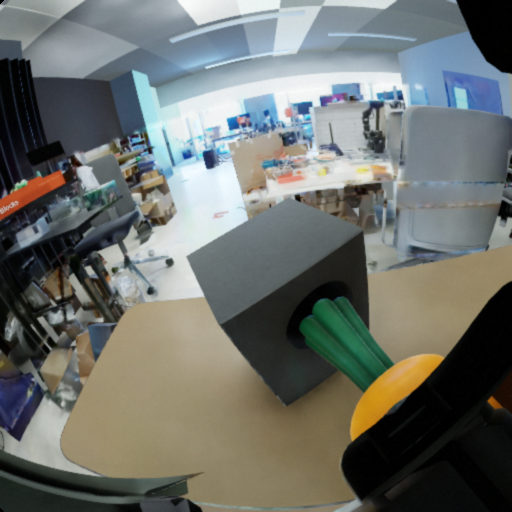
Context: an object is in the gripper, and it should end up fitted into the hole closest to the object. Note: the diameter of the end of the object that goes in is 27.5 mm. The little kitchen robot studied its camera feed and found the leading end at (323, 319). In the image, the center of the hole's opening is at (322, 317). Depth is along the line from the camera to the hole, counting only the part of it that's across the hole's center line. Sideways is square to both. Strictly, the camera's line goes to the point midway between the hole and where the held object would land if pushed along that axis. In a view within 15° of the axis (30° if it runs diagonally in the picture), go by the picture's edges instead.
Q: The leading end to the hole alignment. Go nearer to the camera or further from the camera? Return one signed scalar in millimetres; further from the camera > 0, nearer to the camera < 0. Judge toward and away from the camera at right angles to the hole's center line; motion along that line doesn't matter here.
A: 3

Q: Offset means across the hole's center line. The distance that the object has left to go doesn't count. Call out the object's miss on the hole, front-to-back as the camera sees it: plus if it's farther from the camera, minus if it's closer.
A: -3 mm

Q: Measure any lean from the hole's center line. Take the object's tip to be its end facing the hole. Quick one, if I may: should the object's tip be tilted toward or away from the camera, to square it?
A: Toward

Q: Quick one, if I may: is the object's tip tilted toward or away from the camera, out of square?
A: Away
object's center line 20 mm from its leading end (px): (359, 356)
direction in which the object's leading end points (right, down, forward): [-0.31, -0.36, 0.88]
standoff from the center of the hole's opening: 3 mm
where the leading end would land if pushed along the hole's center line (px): (318, 313)
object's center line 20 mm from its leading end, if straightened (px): (364, 356)
